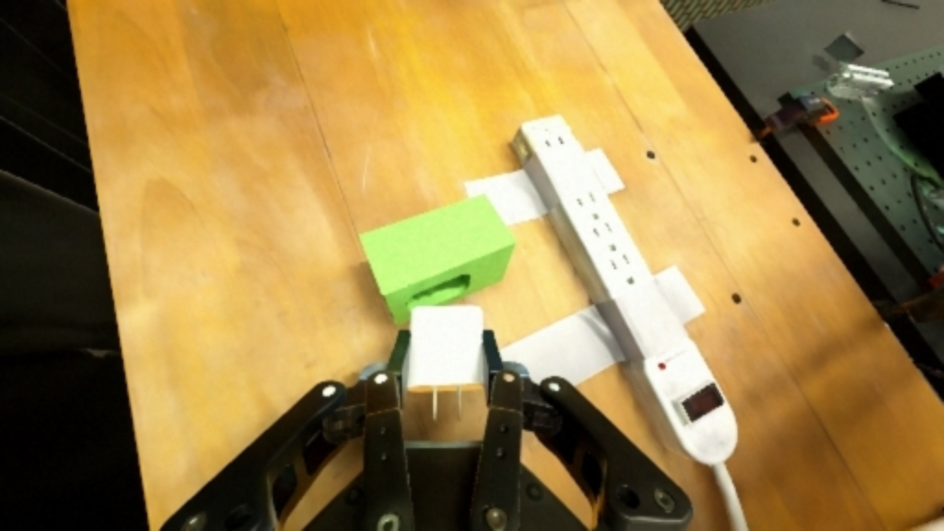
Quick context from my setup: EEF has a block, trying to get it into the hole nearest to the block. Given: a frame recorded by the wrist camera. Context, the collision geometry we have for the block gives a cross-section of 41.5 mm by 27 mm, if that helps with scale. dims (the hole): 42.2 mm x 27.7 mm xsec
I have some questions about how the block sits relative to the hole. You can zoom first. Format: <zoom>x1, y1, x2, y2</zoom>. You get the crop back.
<zoom>320, 240, 540, 460</zoom>
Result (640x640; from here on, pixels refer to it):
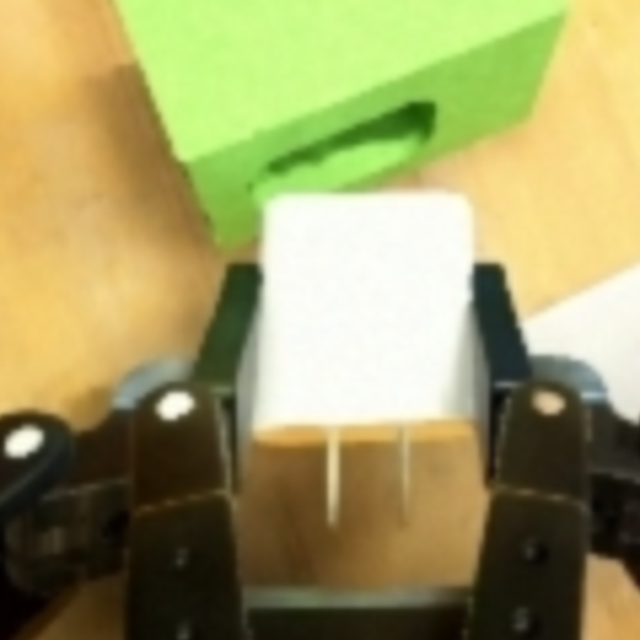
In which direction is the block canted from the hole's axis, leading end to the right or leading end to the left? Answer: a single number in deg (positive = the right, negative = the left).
24
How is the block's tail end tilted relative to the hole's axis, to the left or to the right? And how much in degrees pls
24 degrees left
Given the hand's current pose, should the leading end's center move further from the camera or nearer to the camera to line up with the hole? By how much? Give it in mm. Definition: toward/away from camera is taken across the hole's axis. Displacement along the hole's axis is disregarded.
Unclear from this view: probably between 4.0 mm nearer and 9.0 mm further. I'd look again from closer, or from another side.
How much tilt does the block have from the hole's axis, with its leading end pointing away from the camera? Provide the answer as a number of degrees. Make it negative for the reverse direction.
4
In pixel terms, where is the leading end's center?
[367, 216]
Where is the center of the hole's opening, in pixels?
[346, 157]
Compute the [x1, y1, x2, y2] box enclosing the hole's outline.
[249, 100, 435, 211]
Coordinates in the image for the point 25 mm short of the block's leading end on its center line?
[367, 340]
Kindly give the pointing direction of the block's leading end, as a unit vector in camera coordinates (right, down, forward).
[-0.04, -0.87, 0.48]
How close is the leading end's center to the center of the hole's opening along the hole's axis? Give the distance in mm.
13.9 mm
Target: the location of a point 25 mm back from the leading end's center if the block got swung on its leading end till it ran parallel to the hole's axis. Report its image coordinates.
[420, 326]
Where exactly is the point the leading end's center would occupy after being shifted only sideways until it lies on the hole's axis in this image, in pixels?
[374, 213]
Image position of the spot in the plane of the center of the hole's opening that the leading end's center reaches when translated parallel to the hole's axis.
[340, 160]
